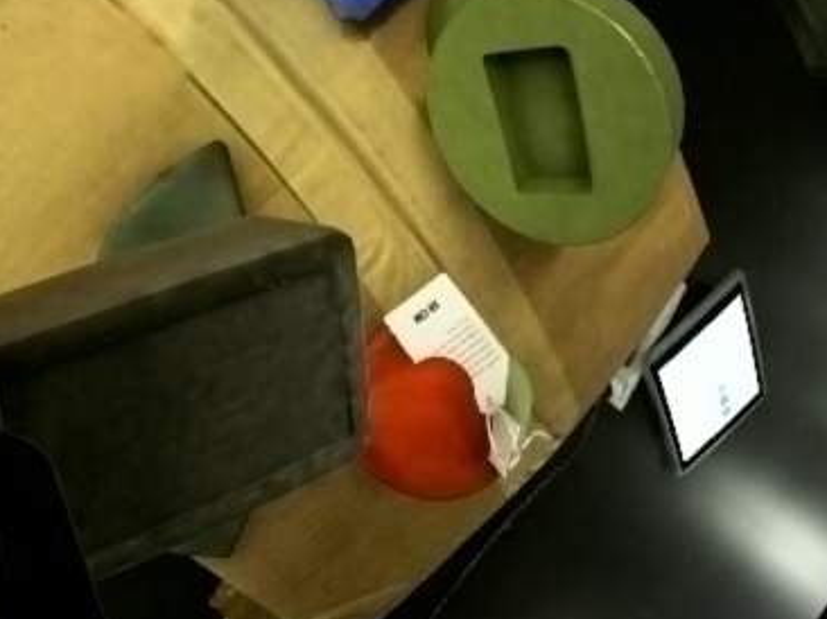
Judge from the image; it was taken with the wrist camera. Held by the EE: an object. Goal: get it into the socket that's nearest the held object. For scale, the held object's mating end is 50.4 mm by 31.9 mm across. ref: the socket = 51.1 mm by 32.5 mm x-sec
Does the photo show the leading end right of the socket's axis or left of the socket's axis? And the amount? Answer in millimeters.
left, 0.9 mm
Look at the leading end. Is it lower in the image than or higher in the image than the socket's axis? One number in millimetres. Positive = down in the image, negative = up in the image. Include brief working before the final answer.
Leading end at [324, 329], socket at [541, 123]
Gap along the axis ≈ 124.2 mm
Pushed straight in, it lands at [536, 127]
Its miss has a component of 6.0 px down in the image
Scale that way ≈ 2.54 px/mm
Offset = 6.0 / 2.54 = 2.4 mm
Final answer: 2.4
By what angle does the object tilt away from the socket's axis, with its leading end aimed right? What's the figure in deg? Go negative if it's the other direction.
16
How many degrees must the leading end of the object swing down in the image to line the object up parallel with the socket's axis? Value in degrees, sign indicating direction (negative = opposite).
-2
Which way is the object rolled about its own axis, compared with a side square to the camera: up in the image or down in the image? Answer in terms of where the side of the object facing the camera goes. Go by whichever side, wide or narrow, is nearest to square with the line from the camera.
down
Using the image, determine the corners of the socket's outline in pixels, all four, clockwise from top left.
[480, 54], [567, 44], [597, 195], [515, 193]
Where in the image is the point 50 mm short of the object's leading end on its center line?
[110, 417]
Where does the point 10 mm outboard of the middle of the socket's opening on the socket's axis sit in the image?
[531, 133]
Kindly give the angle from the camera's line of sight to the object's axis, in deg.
58°
